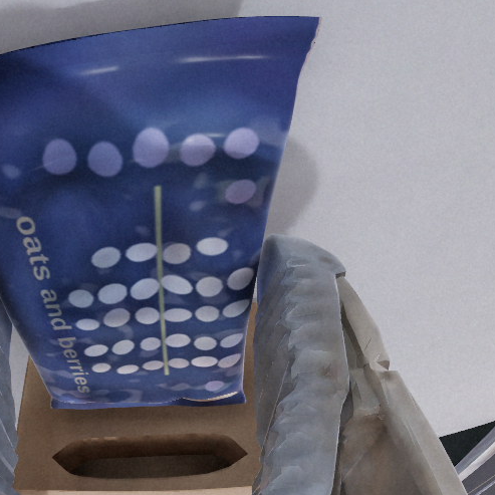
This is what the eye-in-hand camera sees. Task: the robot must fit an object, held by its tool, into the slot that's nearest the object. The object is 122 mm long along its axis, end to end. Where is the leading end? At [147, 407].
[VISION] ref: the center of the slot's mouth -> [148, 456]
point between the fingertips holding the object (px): [128, 263]
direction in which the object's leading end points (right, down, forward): [0.05, 0.63, 0.77]
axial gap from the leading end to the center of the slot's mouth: 8 mm
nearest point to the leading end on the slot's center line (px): [147, 447]
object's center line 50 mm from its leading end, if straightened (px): [136, 317]
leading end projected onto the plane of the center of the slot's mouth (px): [148, 417]
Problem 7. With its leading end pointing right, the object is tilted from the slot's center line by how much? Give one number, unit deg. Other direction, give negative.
1
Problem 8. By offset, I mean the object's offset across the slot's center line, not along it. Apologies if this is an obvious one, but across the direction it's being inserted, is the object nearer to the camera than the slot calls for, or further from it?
further
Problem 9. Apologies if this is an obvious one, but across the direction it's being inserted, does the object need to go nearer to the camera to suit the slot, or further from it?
nearer
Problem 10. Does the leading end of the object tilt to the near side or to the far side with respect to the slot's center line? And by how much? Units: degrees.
0°
